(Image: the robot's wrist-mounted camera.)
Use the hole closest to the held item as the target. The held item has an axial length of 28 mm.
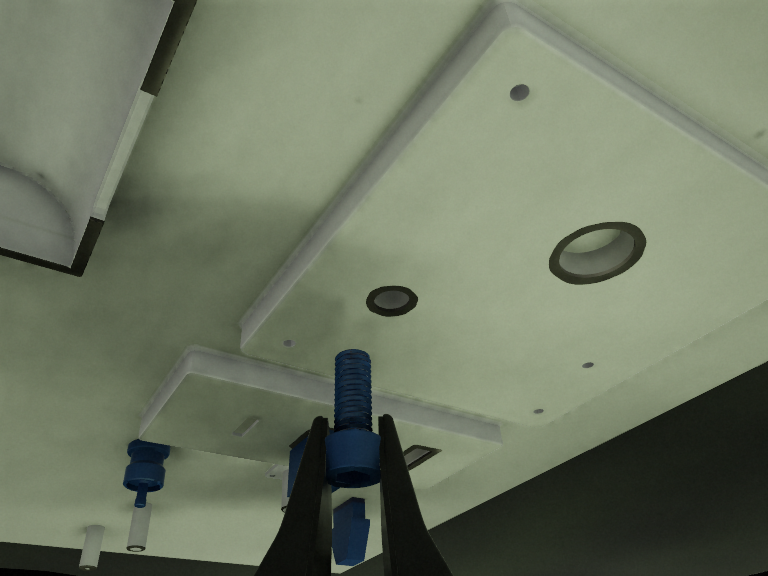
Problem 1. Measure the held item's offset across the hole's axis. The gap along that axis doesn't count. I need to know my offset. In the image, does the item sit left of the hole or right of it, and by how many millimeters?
Left of it, 10.0 mm
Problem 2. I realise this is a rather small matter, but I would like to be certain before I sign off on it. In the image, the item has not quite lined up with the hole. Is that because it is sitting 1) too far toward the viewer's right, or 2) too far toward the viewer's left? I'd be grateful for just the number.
2
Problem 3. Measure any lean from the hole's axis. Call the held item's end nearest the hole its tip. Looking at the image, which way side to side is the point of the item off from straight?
Right
